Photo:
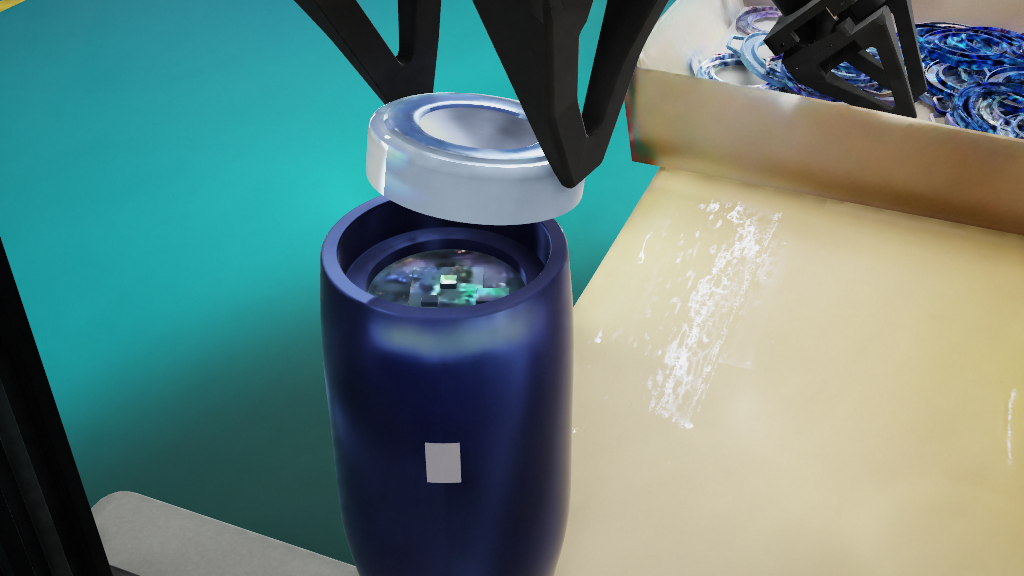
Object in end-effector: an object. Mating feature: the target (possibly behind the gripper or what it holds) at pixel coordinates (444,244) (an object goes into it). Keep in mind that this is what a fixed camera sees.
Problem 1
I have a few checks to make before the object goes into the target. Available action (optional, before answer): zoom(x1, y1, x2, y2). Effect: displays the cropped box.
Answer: zoom(190, 0, 710, 520)
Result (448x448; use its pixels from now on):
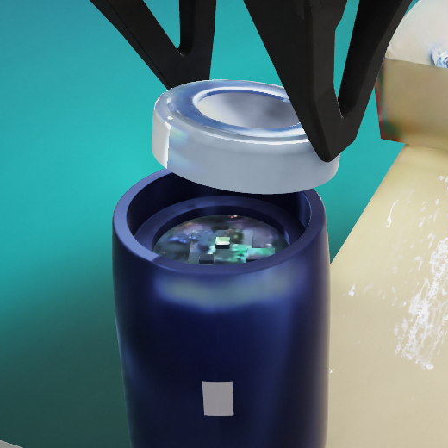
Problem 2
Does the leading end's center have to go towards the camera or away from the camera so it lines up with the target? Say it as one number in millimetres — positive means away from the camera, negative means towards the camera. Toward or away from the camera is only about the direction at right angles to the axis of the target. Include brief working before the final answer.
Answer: Leading end at (245, 153), target at (219, 210)
Gap along the axis ≈ 24.1 mm
Pushed straight in, it lands at (247, 216)
Its miss has a component of 6.3 px towards the camera
Scale that way ≈ 1.63 px/mm
Offset = 6.3 / 1.63 = 3.9 mm
Final answer: +3.9
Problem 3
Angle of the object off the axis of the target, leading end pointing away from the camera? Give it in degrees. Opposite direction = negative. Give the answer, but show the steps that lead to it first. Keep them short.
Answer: Leading end at (245, 153)
10 mm back along its center line: (248, 123)
If it were straight, that would be at (244, 125)
The difference has a component of 1.7 px away from the camera
At about 1.49 px/mm, that's 1.7 / 1.49 = 1.1 mm
Its top leans asin(1.1 / 10) = 6° that way, so its leading end points towards the camera
Final answer: -6
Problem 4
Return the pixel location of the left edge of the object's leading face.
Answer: (151, 144)
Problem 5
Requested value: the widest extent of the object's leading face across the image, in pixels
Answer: 187
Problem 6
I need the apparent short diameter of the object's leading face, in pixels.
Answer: 72
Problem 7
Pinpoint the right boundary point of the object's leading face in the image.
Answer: (337, 161)
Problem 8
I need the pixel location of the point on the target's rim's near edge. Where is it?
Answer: (220, 265)
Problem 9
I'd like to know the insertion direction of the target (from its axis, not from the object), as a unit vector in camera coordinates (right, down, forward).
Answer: [0.00, 0.81, 0.58]
